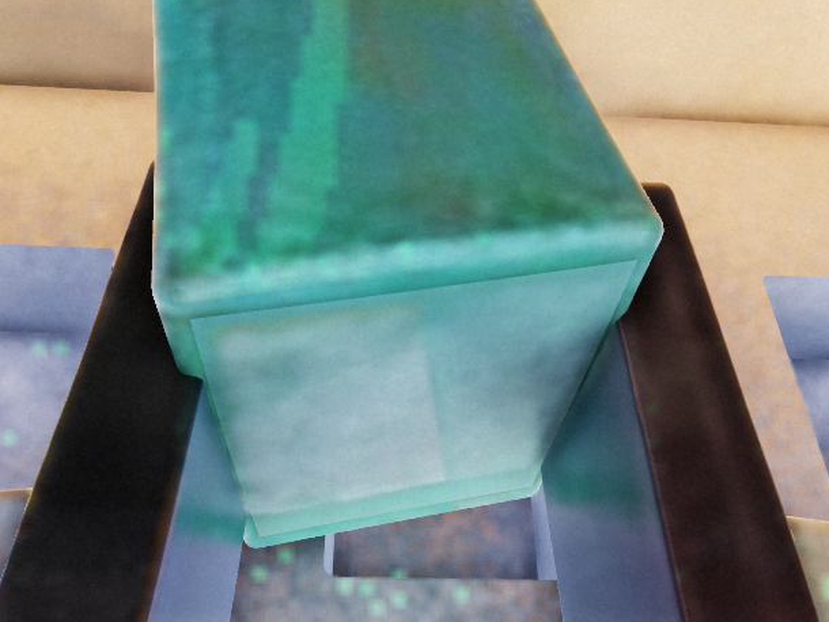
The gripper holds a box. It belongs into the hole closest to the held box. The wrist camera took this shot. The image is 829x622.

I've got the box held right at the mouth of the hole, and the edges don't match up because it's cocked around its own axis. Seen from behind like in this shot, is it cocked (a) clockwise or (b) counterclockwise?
b
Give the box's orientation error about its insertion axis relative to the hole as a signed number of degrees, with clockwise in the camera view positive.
-12°
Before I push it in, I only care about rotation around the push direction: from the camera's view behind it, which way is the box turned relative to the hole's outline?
Counterclockwise
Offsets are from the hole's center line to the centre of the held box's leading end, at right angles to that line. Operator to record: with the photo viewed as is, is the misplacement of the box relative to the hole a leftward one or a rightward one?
Leftward
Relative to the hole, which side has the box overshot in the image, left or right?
Left
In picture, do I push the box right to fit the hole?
Yes
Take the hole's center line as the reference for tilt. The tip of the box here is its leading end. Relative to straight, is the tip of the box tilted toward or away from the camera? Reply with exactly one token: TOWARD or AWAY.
TOWARD
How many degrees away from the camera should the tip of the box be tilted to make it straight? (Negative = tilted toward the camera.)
4°
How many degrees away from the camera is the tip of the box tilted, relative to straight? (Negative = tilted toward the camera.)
-4°
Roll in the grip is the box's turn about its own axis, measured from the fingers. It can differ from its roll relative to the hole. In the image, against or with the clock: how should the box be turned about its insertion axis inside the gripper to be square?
with the clock
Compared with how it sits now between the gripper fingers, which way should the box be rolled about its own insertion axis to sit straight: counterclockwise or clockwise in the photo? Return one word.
clockwise
